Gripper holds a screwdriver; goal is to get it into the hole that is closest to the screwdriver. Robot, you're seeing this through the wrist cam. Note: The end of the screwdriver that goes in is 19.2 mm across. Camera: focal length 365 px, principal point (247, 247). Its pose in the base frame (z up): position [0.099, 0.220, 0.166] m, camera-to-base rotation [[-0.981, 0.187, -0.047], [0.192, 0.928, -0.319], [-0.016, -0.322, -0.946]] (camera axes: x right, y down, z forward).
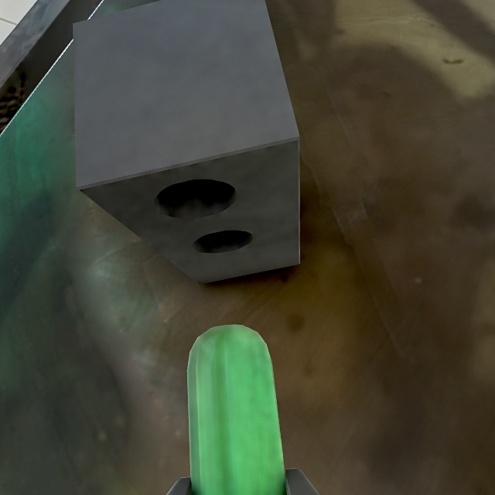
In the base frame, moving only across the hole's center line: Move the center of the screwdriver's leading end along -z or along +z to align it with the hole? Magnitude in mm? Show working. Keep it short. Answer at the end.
Move right ≈ -3.0 mm, along [-1.00, 0.02, -0.07]
Move farther from the camera ≈ -6.0 mm, along [0.07, 0.00, -1.00]
z: -3.0 × -0.07 + -6.0 × -1.0 = 6.2 mm
Answer: +z, 6.2 mm

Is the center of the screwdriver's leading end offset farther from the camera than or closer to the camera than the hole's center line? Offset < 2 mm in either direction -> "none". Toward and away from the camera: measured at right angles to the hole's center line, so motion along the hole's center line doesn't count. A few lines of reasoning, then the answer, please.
Leading end at (227, 326), hole at (196, 200)
Gap along the axis ≈ 31.0 mm
Pushed straight in, it lands at (209, 209)
Its miss has a component of 10.4 px farther from the camera
Scale that way ≈ 1.73 px/mm
Offset = 10.4 / 1.73 = 6.0 mm
Answer: farther

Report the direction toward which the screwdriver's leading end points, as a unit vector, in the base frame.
[-0.10, -0.99, -0.05]

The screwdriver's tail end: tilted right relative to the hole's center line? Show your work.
Leading end at (227, 326)
30 mm back along its center line: (237, 470)
If it were straight, that would be at (248, 467)
The difference has a component of 10.8 px left
At about 4.78 px/mm, that's 10.8 / 4.78 = 2.3 mm
Its tail end leans asin(2.3 / 30) = 4° that way, so its leading end points right
Answer: no

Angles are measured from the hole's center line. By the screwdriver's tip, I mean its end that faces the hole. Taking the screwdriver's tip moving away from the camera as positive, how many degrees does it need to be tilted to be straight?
-2°

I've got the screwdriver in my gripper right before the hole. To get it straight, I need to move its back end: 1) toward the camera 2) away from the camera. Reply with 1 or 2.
2

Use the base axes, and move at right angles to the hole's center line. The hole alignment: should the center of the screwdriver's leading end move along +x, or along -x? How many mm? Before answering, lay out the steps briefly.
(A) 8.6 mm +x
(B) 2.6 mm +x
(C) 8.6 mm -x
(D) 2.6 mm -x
Move right ≈ -3.0 mm, along [-1.00, 0.02, -0.07]
Move farther from the camera ≈ -6.0 mm, along [0.07, 0.00, -1.00]
x: -3.0 × -1.0 + -6.0 × 0.07 = 2.6 mm
Answer: B

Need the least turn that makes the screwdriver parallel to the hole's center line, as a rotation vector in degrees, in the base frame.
[-3, 0, 4]

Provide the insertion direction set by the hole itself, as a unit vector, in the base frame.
[-0.02, -1.00, 0.00]

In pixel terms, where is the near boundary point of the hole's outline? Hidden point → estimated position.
(192, 179)

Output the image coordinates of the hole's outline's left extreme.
(154, 206)

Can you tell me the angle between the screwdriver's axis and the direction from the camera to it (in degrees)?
80°

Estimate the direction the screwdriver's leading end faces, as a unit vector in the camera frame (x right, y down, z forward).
[-0.10, -0.93, 0.37]

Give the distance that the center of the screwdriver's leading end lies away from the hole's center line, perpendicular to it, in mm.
6.7 mm
